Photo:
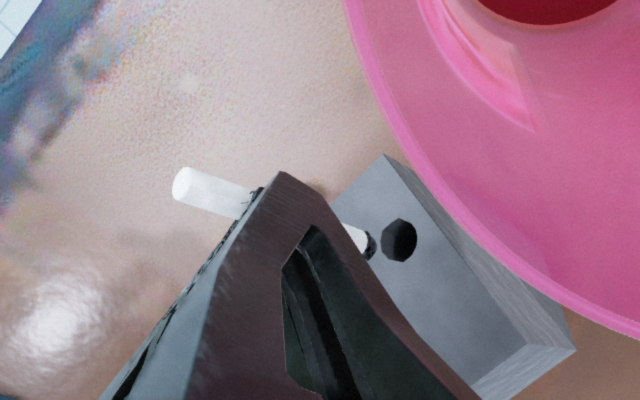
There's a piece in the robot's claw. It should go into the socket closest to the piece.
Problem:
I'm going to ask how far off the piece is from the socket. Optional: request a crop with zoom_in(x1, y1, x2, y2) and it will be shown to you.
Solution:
zoom_in(310, 220, 470, 380)
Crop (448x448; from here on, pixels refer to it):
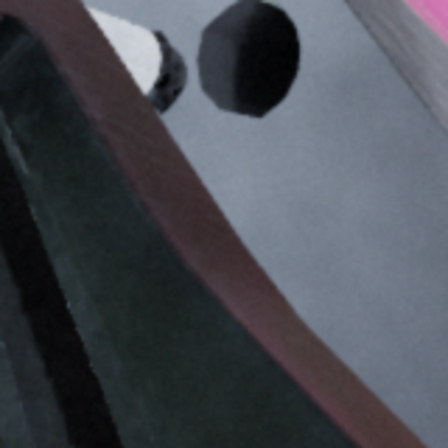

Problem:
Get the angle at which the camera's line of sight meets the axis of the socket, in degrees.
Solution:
30

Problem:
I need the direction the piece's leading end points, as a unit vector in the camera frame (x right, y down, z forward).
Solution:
[0.74, 0.28, 0.61]

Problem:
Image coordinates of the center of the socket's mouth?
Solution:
(250, 56)

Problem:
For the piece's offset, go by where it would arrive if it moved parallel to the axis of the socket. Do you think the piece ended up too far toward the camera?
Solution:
Yes

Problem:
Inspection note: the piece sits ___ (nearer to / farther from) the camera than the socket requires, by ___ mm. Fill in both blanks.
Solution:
Nearer to, 3.2 mm

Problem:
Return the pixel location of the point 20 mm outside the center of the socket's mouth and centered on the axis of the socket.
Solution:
(138, 14)

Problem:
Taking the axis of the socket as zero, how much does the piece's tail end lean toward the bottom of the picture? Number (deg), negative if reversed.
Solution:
0

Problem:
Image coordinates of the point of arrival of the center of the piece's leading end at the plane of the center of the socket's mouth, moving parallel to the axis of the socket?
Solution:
(264, 110)

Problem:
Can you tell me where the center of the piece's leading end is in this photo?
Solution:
(176, 81)

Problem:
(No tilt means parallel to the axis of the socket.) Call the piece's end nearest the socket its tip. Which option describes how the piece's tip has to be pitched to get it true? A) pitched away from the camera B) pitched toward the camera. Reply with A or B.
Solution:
A

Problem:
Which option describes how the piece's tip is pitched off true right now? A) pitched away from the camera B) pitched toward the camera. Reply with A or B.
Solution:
B

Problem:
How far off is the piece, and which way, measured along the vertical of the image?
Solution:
4.3 mm toward the bottom

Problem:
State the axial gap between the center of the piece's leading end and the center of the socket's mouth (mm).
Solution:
16.0
